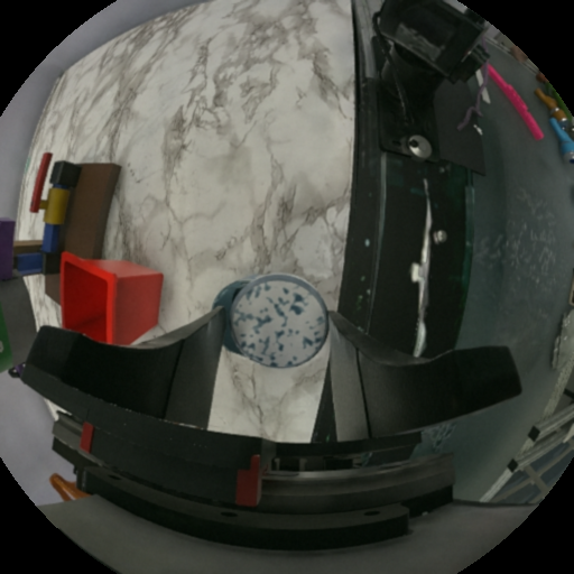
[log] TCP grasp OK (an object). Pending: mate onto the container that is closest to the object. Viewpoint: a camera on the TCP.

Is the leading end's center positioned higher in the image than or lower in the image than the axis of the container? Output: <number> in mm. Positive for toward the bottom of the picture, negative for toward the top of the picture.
-7
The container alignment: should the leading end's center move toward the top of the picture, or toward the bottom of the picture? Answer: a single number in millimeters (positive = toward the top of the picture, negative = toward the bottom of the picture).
-7
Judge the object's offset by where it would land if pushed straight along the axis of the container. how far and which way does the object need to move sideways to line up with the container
29 mm left
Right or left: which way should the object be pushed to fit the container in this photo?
It should be pushed to the left.
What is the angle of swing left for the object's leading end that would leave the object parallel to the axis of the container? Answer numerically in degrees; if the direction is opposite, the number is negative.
-3
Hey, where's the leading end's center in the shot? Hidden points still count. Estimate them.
[279, 320]
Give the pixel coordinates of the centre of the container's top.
[244, 322]
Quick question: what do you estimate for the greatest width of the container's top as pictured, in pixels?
75
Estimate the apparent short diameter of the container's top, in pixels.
68
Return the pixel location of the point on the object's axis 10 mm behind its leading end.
[278, 326]
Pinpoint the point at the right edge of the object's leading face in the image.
[327, 320]
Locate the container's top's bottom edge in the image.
[246, 357]
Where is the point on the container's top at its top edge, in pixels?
[243, 284]
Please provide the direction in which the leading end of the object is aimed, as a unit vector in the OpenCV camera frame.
[0.03, -0.19, 0.98]
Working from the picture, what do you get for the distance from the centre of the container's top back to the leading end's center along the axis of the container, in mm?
15
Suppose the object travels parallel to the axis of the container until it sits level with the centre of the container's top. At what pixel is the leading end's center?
[282, 314]
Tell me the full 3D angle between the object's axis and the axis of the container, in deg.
4
